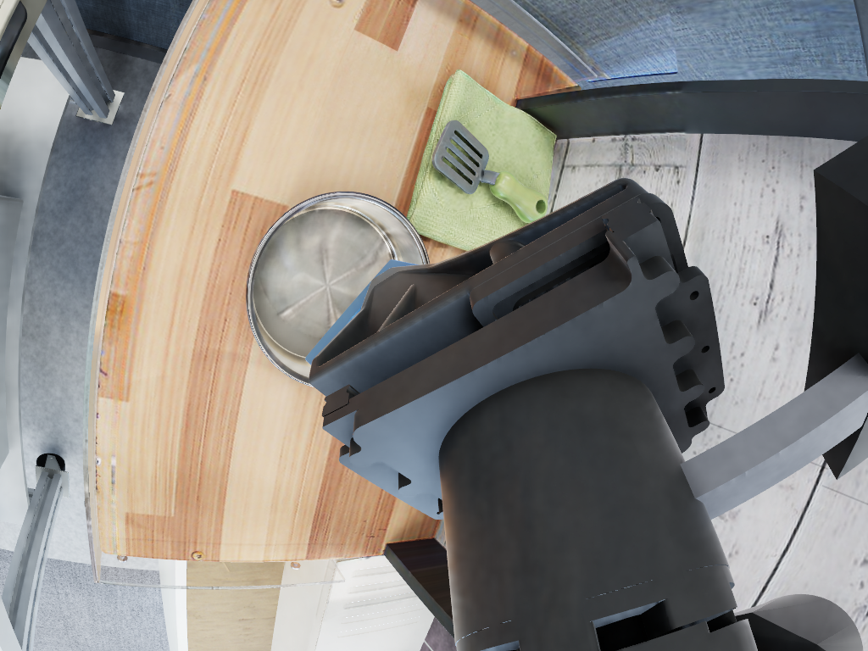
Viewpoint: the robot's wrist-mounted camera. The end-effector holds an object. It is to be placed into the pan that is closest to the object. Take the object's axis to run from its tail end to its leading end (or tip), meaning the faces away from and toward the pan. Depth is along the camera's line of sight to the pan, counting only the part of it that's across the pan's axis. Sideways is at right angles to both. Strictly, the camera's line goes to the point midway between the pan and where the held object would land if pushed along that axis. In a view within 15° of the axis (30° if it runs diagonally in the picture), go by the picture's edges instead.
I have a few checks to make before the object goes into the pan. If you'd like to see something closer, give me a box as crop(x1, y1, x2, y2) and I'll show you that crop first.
crop(120, 140, 540, 560)
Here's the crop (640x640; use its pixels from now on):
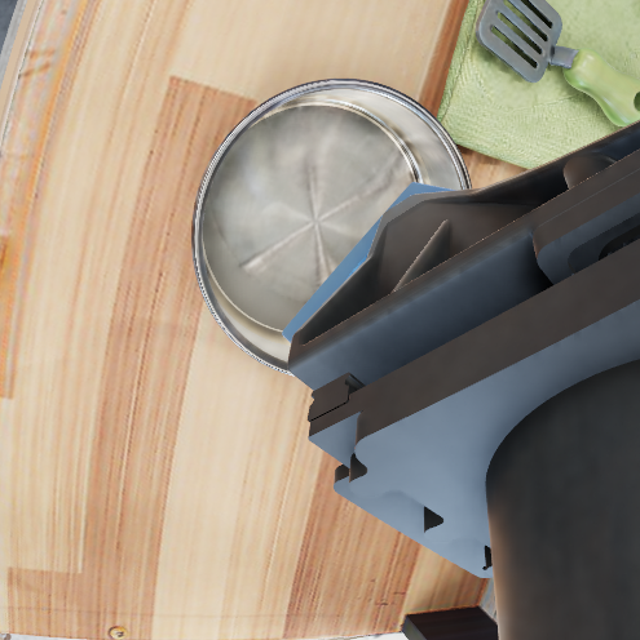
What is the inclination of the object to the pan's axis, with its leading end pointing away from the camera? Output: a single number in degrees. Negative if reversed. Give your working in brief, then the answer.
If it were straight, the object would be seen about 28° from end-on
It's seen about 29° from end-on
Its tail end leans 29 - 28 = 1° away from the camera, so its leading end points toward the camera
Answer: -1
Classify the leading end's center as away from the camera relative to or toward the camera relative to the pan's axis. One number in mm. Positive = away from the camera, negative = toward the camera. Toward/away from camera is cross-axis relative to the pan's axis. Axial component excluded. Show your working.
Leading end at (378, 285), pan at (346, 233)
Gap along the axis ≈ 17.5 mm
Pushed straight in, it lands at (356, 273)
Its miss has a component of 26.5 px away from the camera
Scale that way ≈ 2.8 px/mm
Offset = 26.5 / 2.8 = 9.5 mm
Answer: +9.5
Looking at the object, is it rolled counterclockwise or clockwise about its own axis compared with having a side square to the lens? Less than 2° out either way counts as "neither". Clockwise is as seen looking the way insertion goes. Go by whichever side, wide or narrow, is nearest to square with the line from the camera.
Clockwise
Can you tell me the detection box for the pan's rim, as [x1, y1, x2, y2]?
[200, 86, 470, 372]
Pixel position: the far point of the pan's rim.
(455, 288)
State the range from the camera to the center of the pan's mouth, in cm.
21.3 cm
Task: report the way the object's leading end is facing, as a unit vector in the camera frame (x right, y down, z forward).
[-0.56, -0.22, 0.80]
